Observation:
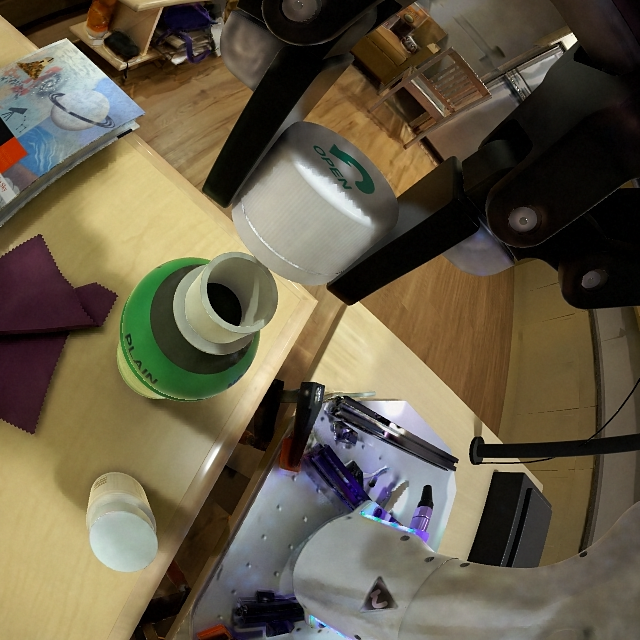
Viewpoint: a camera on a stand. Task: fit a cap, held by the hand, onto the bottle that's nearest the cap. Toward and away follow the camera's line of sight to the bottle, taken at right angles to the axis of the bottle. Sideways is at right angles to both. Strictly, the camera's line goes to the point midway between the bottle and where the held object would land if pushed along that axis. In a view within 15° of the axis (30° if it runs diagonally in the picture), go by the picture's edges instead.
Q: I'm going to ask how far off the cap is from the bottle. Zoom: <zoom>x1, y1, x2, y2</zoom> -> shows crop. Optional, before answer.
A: <zoom>150, 130, 400, 380</zoom>
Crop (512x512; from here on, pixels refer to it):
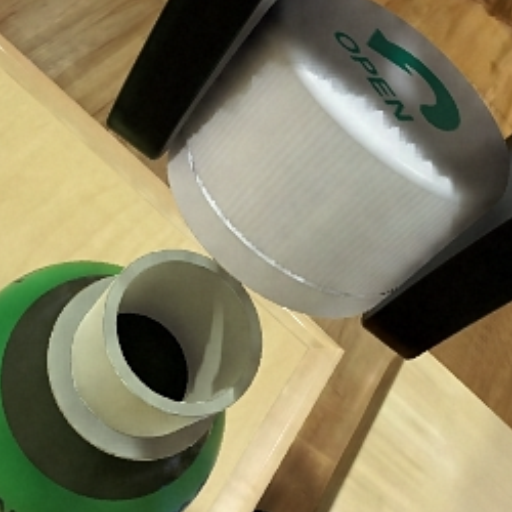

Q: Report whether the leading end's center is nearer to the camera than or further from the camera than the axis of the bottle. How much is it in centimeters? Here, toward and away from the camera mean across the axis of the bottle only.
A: 0.57 cm further

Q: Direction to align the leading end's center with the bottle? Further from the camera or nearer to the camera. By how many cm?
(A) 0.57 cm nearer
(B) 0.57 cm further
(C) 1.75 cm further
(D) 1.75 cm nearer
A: A

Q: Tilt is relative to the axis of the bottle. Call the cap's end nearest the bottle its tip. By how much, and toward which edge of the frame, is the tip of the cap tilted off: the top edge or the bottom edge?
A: 8° toward the bottom edge

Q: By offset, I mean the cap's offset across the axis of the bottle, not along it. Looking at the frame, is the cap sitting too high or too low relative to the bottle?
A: Too high

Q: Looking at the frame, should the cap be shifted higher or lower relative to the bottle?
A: Lower

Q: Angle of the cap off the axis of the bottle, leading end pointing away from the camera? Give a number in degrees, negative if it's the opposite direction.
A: -10

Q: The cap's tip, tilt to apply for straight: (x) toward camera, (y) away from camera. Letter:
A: y
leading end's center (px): [289, 202]
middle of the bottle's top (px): [187, 329]
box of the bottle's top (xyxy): [102, 248, 263, 417]
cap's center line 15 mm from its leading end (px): [371, 115]
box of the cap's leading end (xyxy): [166, 105, 393, 319]
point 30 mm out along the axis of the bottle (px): [299, 248]
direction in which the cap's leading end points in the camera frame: [-0.60, 0.41, 0.69]
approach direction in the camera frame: [-0.60, 0.21, 0.78]
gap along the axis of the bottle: 2.69 cm
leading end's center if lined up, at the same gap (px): [284, 259]
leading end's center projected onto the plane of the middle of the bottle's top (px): [193, 282]
